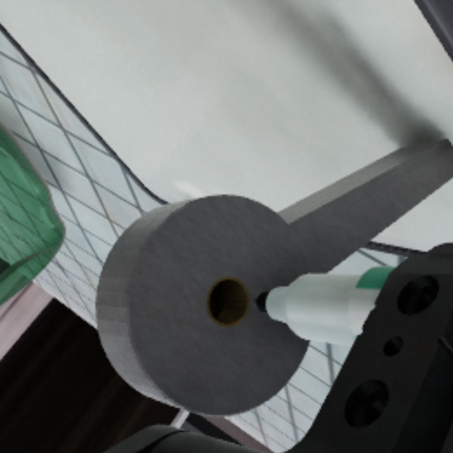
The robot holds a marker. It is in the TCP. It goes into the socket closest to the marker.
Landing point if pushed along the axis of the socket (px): (252, 301)
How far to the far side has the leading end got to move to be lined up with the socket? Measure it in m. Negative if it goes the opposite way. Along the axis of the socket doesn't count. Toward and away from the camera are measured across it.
-0.0055
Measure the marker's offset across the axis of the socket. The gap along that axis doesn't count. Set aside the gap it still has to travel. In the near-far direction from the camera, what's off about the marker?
It's too far from the camera.
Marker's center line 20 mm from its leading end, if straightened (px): (306, 305)
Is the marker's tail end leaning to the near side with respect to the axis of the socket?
No
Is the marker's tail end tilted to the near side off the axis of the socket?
No
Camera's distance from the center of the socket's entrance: 17.9 cm
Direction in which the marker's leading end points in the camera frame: [-0.63, 0.21, 0.75]
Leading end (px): (256, 301)
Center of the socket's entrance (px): (228, 301)
